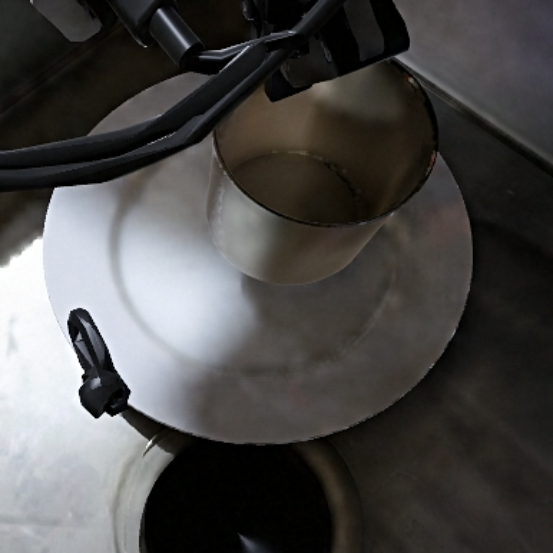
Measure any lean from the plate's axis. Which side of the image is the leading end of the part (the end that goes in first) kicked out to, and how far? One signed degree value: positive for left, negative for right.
7.2°

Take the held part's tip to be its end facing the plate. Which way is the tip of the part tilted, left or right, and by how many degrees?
Left, 7.2 degrees

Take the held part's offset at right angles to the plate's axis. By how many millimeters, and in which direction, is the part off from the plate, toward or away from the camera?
3 mm away from the camera

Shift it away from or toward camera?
Toward

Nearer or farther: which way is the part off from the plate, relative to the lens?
Farther

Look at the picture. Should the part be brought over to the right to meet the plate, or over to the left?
left

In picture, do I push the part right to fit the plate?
No
